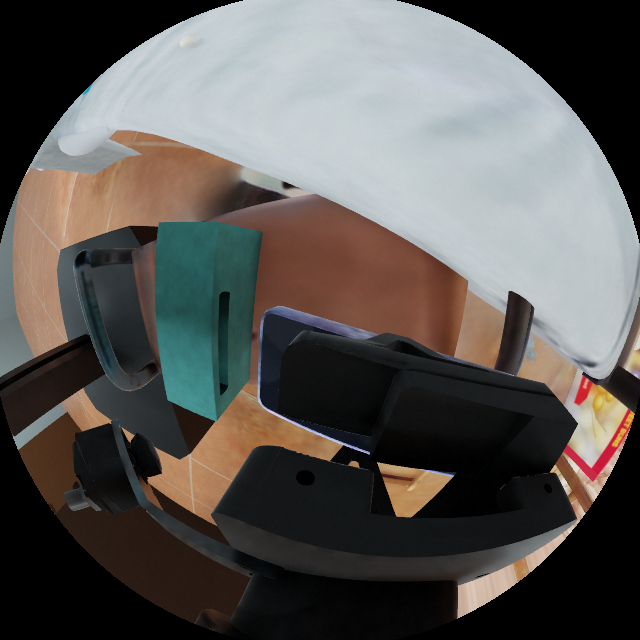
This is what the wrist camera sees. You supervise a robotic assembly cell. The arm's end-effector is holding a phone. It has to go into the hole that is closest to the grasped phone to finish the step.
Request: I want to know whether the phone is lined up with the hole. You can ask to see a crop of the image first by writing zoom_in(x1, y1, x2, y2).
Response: zoom_in(140, 260, 310, 430)
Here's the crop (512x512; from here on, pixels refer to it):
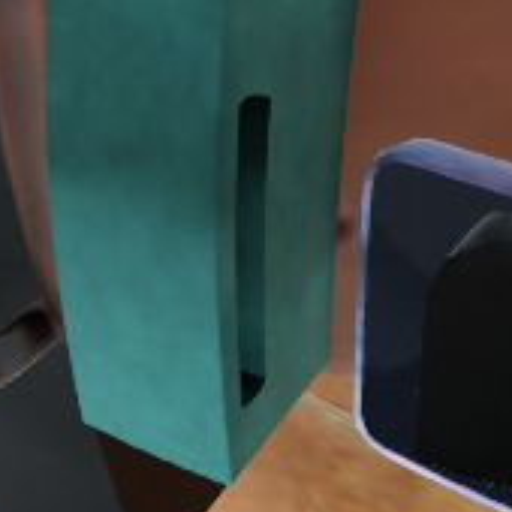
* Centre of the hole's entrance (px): (250, 261)
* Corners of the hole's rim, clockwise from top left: (239, 99), (271, 89), (266, 384), (241, 412)
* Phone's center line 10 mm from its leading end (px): (406, 314)
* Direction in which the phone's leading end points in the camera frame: [-0.90, -0.27, 0.33]
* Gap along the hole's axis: 29.2 mm
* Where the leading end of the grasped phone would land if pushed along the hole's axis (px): (254, 267)
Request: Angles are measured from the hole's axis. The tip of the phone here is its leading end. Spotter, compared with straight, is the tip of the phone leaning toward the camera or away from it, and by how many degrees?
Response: Away from the camera, 13°
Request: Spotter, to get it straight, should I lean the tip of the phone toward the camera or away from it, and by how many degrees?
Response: Toward the camera, 13°
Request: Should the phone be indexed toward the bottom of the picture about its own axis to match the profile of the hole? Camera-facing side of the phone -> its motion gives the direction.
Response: No
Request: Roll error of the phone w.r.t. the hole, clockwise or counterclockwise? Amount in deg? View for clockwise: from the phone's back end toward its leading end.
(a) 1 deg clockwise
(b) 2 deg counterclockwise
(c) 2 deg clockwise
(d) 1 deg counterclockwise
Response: b
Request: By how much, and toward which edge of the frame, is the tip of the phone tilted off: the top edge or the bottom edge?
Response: 8° toward the top edge
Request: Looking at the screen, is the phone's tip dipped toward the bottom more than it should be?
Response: No
